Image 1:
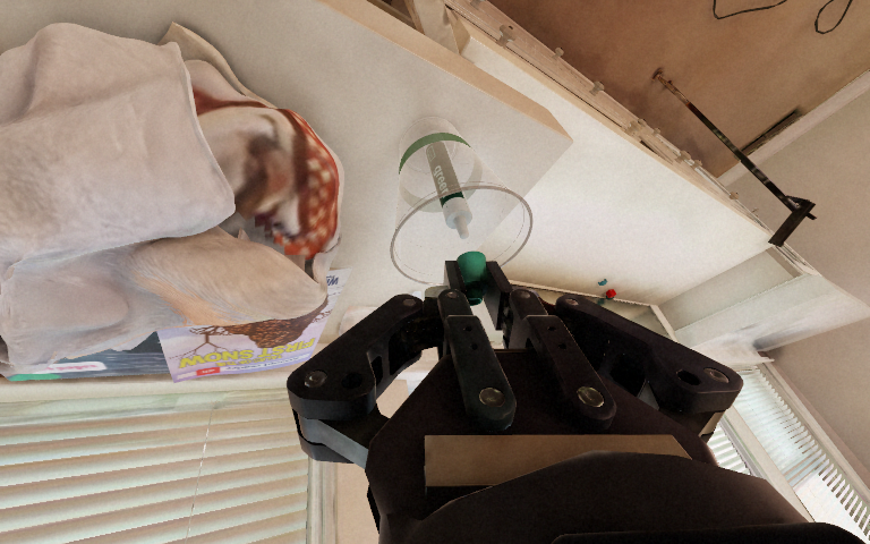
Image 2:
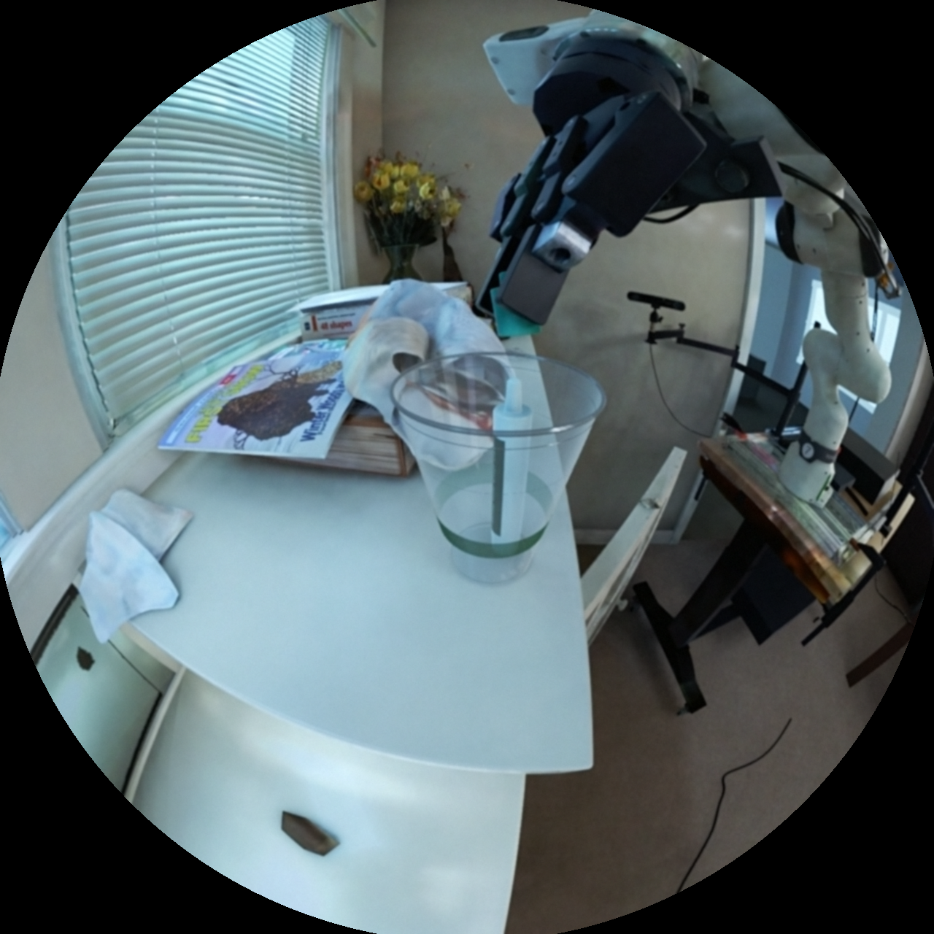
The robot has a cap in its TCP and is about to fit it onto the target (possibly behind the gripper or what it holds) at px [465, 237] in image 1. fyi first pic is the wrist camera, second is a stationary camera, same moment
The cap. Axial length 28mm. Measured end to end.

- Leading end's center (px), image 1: [470, 259]
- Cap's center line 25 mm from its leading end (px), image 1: [472, 297]
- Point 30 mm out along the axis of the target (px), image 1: [478, 276]
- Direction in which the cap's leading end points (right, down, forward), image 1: [0.02, -0.85, 0.53]
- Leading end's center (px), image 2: [519, 334]
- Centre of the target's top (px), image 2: [514, 378]
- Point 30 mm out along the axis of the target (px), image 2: [517, 310]
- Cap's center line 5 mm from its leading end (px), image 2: [518, 323]
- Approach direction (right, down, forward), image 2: [0.02, 0.81, 0.58]
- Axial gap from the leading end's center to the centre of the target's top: 19 mm
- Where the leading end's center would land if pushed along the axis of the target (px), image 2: [517, 376]
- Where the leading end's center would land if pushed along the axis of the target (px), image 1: [462, 235]
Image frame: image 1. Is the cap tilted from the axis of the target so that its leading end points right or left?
Right
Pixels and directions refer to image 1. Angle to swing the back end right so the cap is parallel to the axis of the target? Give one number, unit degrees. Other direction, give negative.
13
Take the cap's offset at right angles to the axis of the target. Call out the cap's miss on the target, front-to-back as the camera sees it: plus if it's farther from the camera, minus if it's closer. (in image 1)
-4 mm
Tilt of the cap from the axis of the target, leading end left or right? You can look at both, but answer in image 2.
Right
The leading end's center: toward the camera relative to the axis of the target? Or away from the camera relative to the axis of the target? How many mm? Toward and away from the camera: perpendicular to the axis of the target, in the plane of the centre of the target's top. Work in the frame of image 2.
Away, 3 mm
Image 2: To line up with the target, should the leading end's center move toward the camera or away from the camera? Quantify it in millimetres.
Toward, 3 mm
